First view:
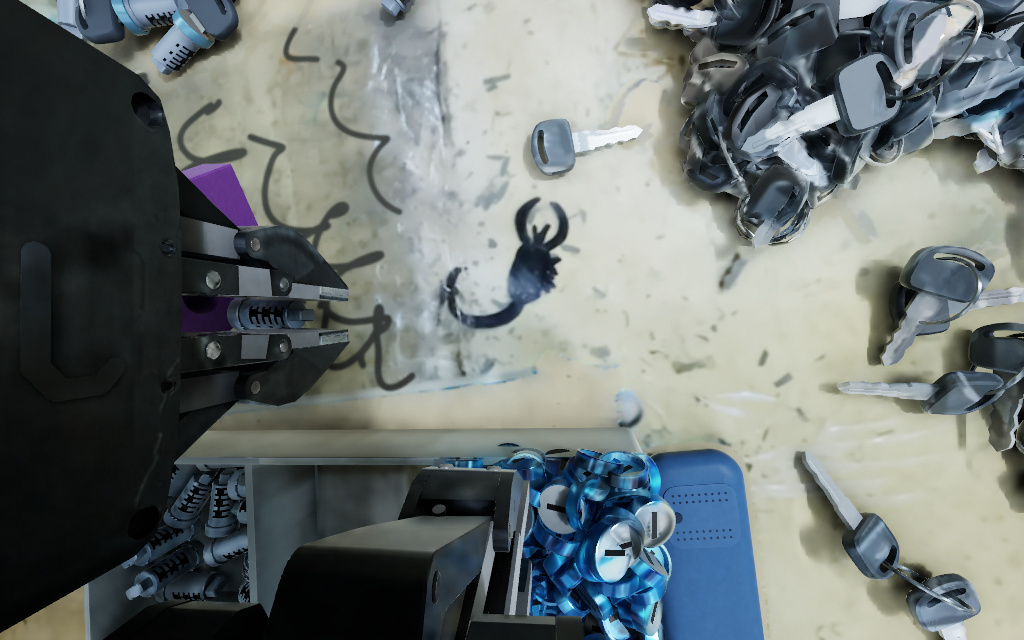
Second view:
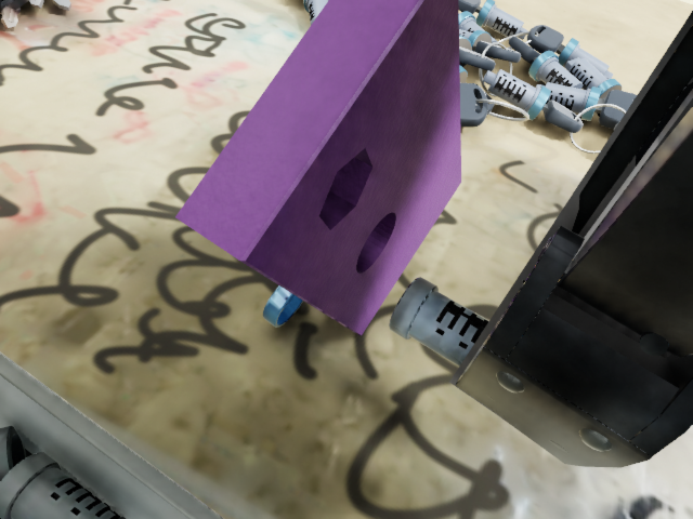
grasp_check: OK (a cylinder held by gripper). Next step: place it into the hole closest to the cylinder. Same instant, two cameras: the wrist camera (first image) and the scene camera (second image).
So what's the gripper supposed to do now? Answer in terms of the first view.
Tilt the cylinder's tail end 2 degrees away from the camera, pivoting on its leading end. Shift the cylinder 0.8 cm up in the image and 0.4 cm toward the camera. Then guide it straight in.
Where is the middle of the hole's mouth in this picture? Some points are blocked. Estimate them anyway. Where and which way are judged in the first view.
[202, 293]
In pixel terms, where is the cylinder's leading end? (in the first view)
[241, 313]
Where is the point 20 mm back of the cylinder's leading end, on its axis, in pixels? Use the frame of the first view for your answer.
[284, 314]
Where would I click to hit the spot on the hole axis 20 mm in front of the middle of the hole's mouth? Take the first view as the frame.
[246, 294]
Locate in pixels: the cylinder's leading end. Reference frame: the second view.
[404, 303]
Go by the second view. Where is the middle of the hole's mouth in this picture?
[376, 243]
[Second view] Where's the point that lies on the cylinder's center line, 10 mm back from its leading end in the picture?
[441, 324]
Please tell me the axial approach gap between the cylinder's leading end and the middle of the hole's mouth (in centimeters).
1.4
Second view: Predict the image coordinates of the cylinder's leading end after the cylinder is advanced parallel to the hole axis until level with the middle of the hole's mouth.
[355, 272]
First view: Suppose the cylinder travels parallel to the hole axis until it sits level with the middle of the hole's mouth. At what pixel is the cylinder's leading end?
[210, 312]
